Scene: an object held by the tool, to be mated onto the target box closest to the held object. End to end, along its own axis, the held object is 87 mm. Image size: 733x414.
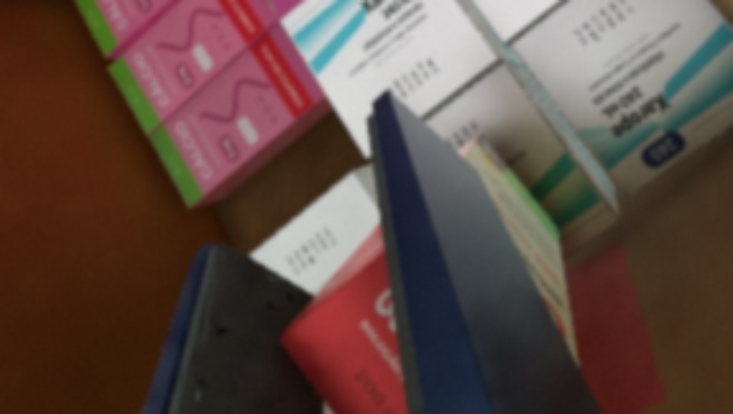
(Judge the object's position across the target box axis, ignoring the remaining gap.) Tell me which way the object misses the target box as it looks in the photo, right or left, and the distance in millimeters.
Left, 1.4 millimeters
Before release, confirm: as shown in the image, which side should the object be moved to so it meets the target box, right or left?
Right
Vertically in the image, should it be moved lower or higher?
Higher
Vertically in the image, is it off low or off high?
Low
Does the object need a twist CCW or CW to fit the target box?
It needs a 3° twist CW.
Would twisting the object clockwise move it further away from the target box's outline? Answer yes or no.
No
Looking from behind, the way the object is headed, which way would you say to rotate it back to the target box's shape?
Clockwise.
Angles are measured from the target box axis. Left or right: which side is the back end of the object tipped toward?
Right
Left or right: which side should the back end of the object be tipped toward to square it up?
Left
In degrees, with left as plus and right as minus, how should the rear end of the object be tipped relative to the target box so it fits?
+7°
